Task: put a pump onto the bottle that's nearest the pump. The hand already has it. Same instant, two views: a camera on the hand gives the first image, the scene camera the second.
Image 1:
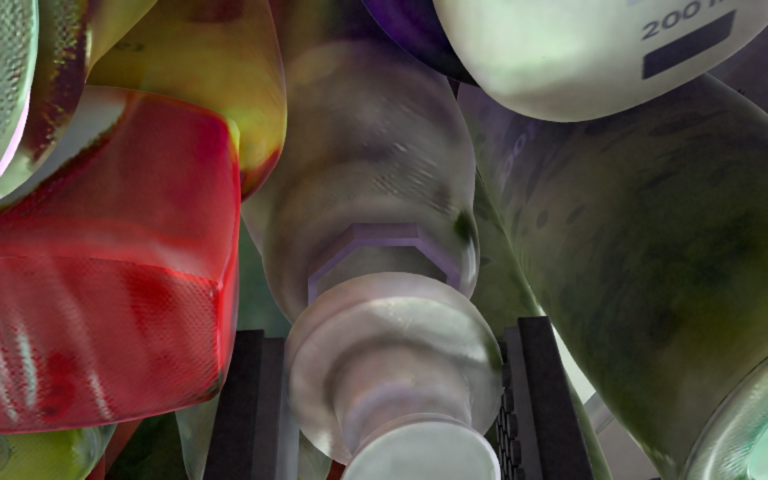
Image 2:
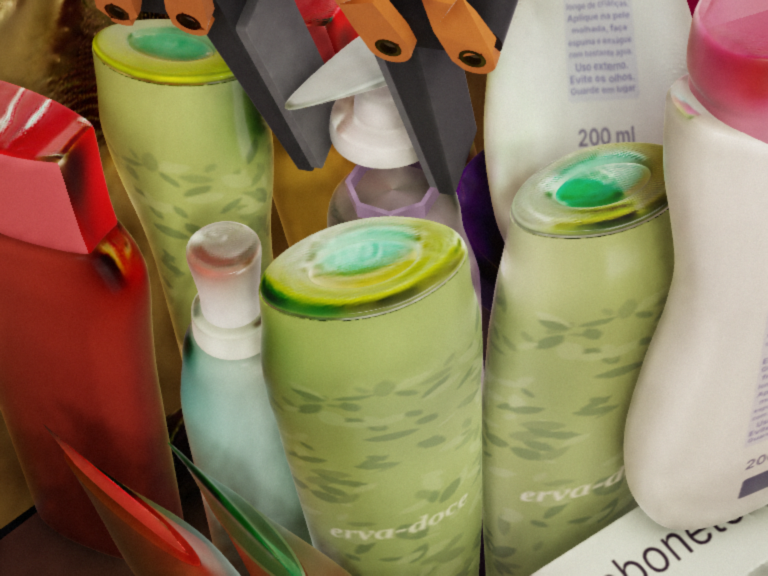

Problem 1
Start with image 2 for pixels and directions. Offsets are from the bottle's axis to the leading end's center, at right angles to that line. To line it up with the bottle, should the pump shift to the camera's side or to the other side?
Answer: the camera's side
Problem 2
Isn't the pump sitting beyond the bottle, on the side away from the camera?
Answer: Yes
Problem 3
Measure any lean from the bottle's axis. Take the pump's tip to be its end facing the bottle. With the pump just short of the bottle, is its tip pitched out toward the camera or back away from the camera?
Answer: Out toward the camera
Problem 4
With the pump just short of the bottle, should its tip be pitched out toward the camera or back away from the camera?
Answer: Back away from the camera
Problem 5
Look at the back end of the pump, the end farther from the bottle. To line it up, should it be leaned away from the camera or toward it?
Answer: Toward it
